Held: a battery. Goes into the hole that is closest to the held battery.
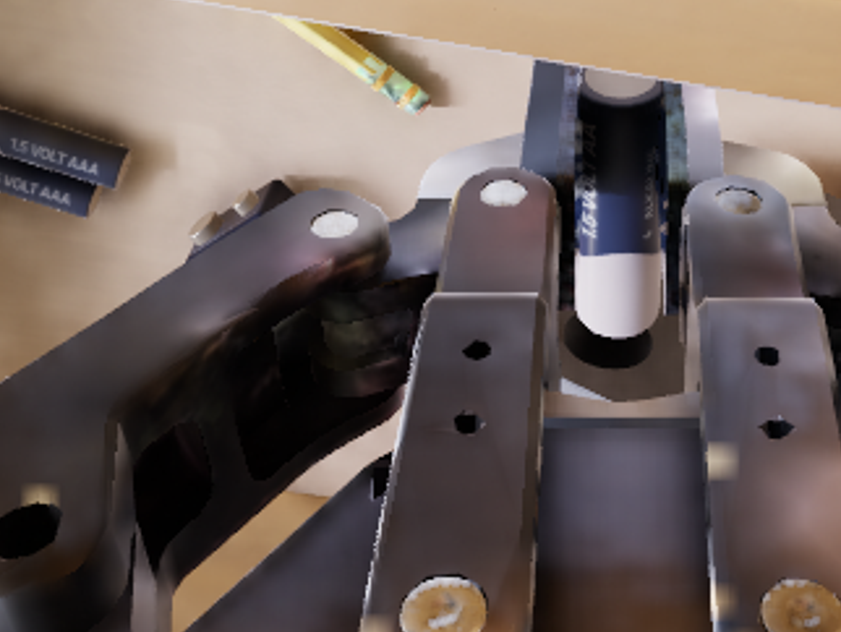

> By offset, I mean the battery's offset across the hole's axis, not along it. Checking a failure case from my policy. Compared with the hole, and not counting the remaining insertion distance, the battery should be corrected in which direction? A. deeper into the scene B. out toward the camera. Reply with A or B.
A
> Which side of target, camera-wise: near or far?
Near.
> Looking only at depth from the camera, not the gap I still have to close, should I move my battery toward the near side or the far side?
Toward the far side.
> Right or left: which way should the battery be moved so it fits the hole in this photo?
left
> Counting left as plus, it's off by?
-0.9 mm
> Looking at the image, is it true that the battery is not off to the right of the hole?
No
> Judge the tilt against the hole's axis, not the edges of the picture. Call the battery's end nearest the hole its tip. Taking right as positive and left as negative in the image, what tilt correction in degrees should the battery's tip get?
-7°
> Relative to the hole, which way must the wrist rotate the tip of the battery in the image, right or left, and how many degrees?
Left, 7 degrees
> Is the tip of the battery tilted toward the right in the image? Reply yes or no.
yes
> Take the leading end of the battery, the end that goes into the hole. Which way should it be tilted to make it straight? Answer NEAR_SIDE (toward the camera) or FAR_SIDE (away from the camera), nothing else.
NEAR_SIDE
